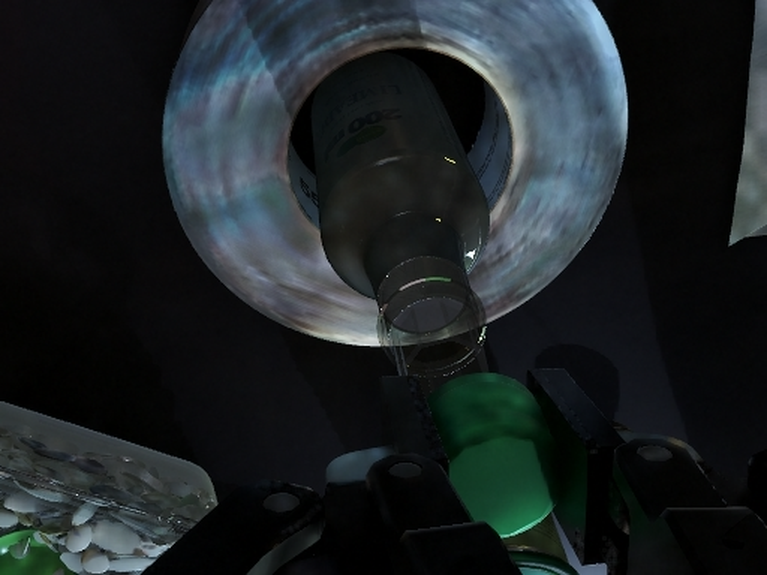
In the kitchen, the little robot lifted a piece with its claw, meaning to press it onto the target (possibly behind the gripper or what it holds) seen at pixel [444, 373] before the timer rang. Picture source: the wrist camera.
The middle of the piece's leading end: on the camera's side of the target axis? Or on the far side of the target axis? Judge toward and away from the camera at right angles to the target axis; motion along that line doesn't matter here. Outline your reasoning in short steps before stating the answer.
Leading end at x=476, y=426, target at x=444, y=373
Gap along the axis ≈ 20.3 mm
Pushed straight on, it lands at x=458, y=363
Its miss has a component of 5.8 px towards the camera
Scale that way ≈ 3.61 px/mm
Offset = 5.8 / 3.61 = 1.6 mm
Answer: Camera's side

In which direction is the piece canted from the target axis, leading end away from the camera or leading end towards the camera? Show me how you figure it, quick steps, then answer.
Leading end at x=476, y=426
10 mm back along its center line: x=487, y=458
If it were straight, that would be at x=487, y=462
The difference has a component of 3.6 px towards the camera
At about 3.88 px/mm, that's 3.6 / 3.88 = 0.9 mm
Its tail end leans asin(0.9 / 10) = 5° that way, so its leading end points away from the camera
Answer: Away

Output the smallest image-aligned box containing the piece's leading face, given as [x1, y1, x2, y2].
[413, 371, 539, 477]

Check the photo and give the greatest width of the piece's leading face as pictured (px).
129 px

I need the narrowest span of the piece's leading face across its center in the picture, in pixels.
103 px

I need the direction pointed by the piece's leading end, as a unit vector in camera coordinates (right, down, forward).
[-0.11, -0.45, 0.89]

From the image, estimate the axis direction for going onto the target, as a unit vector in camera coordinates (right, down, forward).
[-0.10, -0.53, 0.84]

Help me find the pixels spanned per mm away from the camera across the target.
3.6

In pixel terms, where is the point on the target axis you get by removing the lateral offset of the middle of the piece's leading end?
x=461, y=436
